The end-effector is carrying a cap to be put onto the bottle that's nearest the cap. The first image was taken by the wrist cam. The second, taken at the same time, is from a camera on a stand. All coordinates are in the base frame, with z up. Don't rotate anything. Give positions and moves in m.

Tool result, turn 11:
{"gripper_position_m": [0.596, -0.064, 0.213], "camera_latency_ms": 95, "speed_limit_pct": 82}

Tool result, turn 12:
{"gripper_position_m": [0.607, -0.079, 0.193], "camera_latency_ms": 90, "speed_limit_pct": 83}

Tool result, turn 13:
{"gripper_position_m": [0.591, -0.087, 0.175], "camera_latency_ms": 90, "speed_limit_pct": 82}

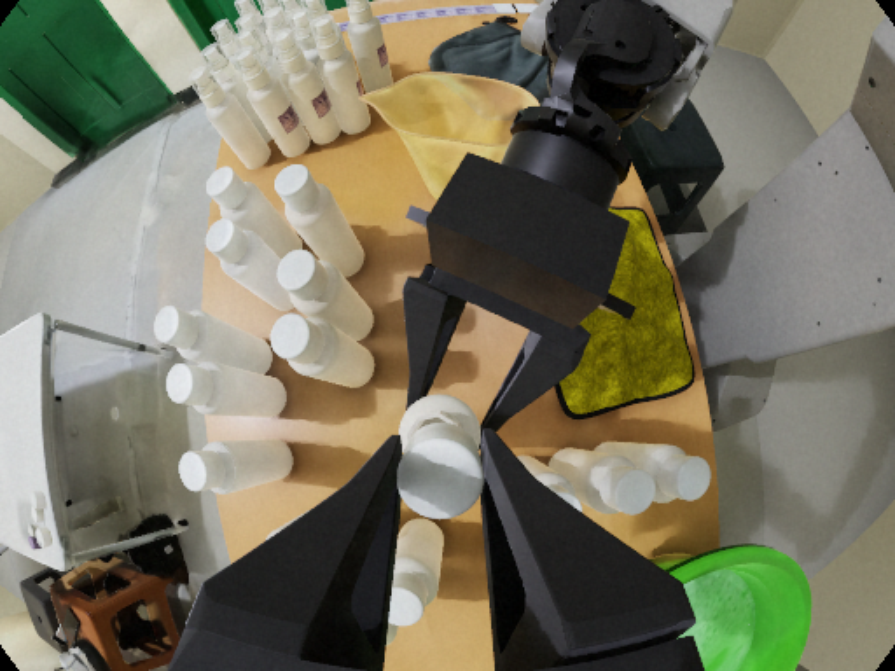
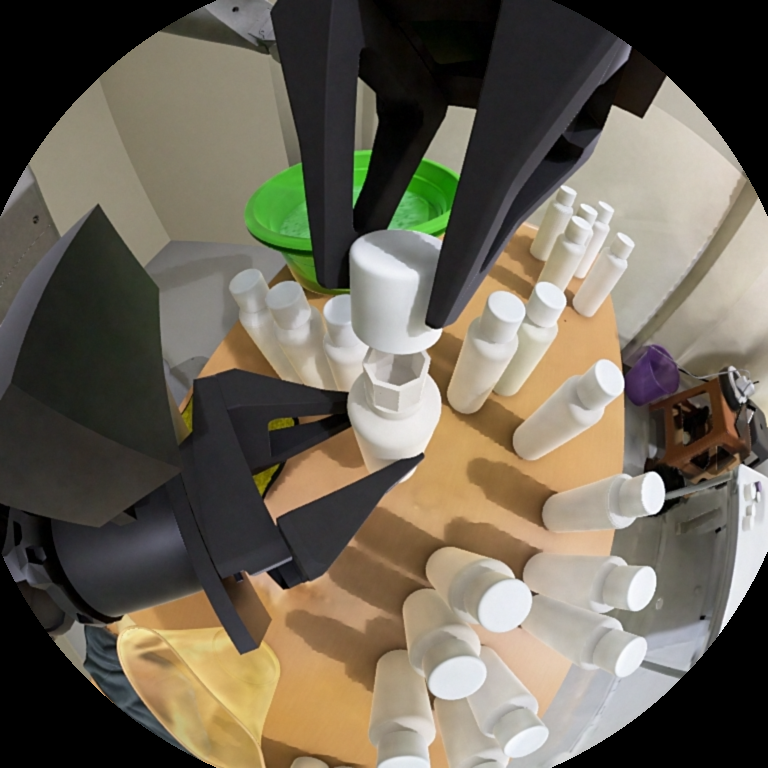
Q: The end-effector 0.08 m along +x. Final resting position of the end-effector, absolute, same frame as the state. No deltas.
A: [0.671, -0.087, 0.175]
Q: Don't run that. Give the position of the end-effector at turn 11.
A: [0.596, -0.064, 0.213]
